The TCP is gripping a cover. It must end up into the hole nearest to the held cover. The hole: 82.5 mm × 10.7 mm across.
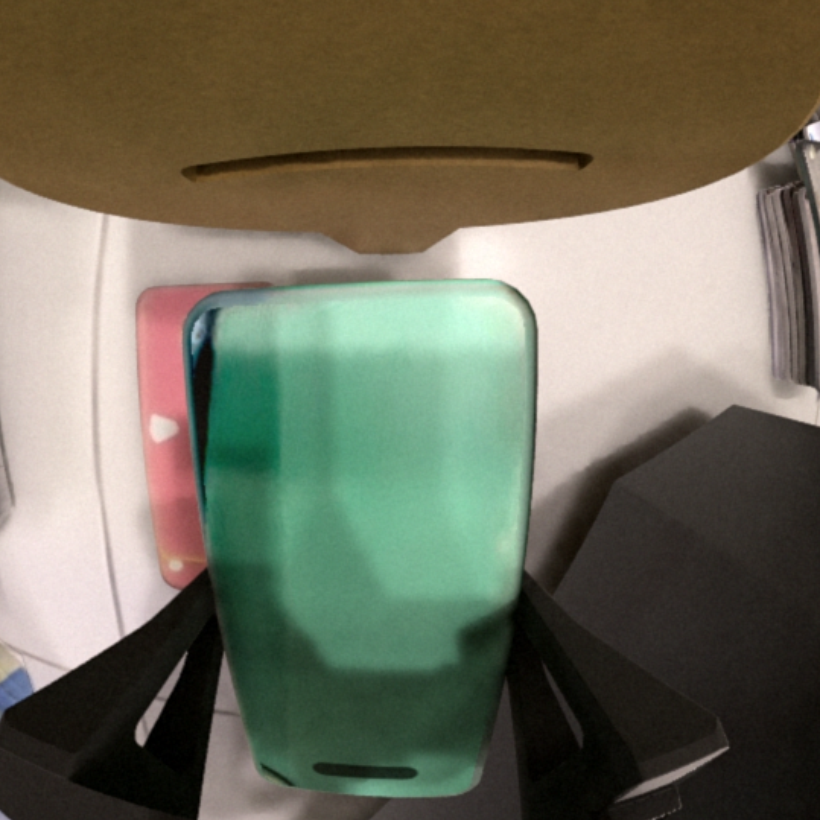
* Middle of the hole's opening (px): (386, 157)
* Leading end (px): (351, 282)
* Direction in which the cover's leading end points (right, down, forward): [-0.04, -1.00, -0.09]
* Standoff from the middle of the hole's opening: 22.9 mm
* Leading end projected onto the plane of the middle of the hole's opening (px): (348, 179)
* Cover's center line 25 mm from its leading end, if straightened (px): (354, 398)

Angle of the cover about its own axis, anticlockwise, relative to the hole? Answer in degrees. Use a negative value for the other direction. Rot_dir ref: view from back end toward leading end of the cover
1

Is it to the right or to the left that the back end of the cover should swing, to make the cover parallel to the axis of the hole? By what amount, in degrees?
1° left

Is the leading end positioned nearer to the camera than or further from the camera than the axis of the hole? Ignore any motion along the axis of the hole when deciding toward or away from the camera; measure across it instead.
Further

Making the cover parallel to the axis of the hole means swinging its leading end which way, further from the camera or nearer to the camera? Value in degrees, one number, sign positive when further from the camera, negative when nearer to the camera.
1

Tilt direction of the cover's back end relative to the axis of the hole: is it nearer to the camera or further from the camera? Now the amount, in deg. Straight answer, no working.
1° further
